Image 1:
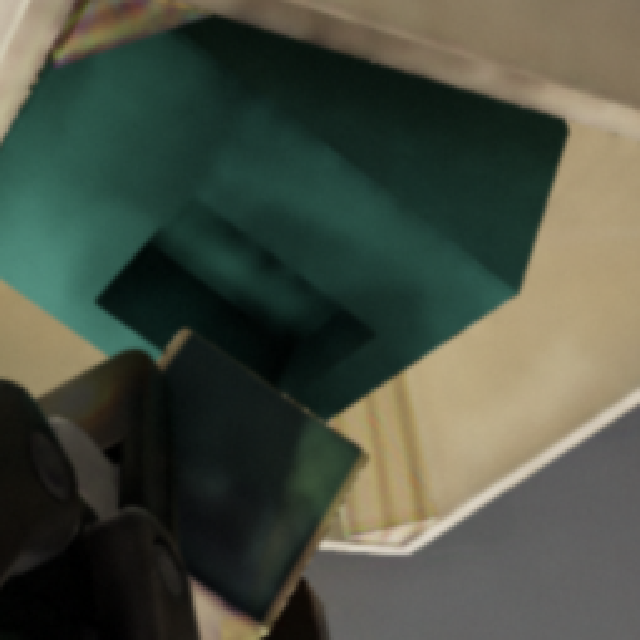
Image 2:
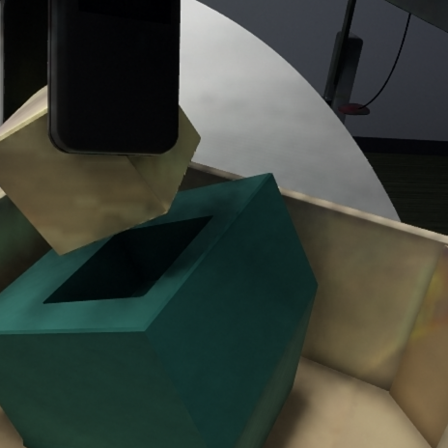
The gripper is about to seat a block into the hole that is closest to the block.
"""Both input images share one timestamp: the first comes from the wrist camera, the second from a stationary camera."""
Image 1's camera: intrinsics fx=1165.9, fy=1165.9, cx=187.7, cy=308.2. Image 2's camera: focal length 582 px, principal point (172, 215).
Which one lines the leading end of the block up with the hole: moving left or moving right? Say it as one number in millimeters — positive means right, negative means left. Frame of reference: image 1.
-9.5

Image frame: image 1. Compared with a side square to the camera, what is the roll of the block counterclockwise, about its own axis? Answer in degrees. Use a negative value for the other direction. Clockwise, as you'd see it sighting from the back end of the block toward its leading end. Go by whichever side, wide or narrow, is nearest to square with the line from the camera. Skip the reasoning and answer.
-2

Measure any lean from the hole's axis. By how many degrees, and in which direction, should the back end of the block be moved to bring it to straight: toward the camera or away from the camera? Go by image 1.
8°, toward the camera

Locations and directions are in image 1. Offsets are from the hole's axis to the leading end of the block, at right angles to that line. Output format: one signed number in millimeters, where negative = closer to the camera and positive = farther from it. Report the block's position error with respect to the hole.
1.7

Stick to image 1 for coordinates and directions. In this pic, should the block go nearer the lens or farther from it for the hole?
Nearer

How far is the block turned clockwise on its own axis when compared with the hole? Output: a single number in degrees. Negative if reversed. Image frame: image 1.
-11

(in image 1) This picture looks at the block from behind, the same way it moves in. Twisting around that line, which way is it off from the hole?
Counterclockwise.
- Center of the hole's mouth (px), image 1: (227, 317)
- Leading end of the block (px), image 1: (247, 428)
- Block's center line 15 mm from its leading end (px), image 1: (190, 513)
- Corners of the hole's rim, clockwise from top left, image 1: (190, 192), (378, 334), (258, 421), (93, 302)
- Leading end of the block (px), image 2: (133, 196)
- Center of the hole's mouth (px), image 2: (128, 258)
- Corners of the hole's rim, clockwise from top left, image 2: (40, 304), (118, 231), (214, 214), (143, 296)
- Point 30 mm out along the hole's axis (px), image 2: (68, 144)
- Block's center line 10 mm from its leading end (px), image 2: (106, 160)
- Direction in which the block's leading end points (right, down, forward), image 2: [0.55, 0.74, 0.38]
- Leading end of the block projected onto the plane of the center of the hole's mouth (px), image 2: (161, 252)
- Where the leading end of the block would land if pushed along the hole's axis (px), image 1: (282, 353)
